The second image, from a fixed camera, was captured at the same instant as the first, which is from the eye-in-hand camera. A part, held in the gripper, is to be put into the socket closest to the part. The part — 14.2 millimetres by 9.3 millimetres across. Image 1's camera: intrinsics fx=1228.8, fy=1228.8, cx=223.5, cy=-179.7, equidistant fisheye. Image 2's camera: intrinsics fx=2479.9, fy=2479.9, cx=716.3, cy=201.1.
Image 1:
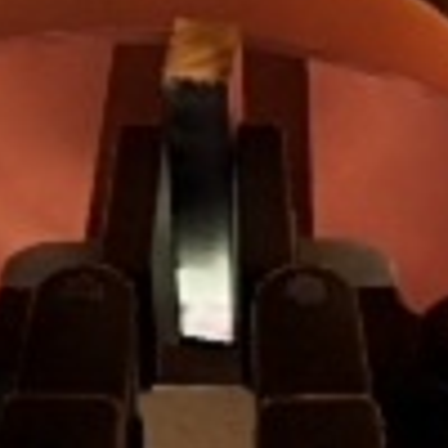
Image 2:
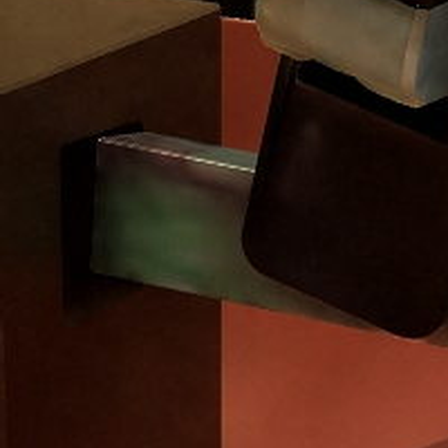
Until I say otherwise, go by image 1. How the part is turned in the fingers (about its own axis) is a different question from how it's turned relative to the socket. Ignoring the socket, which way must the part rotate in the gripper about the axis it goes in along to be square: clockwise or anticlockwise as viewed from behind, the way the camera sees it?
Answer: anticlockwise
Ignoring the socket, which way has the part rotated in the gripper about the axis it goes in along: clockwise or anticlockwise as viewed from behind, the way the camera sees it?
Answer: clockwise
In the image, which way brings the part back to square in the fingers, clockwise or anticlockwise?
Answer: anticlockwise
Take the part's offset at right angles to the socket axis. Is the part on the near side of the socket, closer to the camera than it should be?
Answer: Yes
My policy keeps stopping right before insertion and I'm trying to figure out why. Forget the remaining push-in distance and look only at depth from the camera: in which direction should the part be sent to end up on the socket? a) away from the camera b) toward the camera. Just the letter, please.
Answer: a
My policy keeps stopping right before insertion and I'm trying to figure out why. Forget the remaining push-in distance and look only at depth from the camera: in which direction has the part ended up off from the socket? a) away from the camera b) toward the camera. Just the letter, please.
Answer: b
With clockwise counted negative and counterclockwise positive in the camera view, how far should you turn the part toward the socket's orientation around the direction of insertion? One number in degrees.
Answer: +6°
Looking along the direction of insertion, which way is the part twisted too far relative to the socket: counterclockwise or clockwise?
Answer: clockwise
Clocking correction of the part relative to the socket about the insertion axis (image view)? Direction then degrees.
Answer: CCW 6 deg
